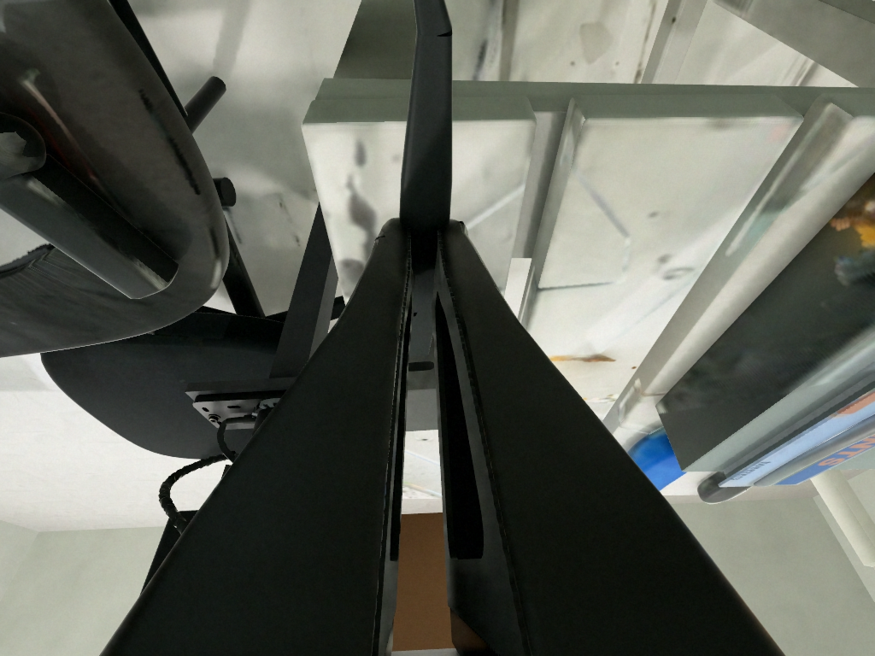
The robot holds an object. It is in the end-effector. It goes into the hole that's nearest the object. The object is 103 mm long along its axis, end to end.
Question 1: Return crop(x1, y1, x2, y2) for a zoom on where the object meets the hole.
crop(360, 270, 480, 390)
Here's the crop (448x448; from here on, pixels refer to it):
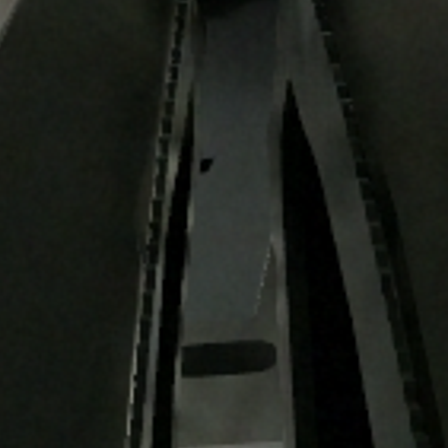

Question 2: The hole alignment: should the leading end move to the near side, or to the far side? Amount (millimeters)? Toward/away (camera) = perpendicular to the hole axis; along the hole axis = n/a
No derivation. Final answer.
0 mm

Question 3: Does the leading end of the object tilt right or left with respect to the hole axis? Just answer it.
left

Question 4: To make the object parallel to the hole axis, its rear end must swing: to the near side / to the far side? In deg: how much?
far side, 11 deg

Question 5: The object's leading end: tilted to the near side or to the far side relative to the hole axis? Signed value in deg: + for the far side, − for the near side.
11
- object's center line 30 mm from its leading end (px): x=222, y=107
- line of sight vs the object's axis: 27 deg
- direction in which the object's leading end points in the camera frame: [-0.06, 0.51, 0.86]
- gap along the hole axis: 7 mm
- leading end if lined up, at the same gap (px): x=211, y=309
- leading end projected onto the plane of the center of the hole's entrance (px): x=223, y=359
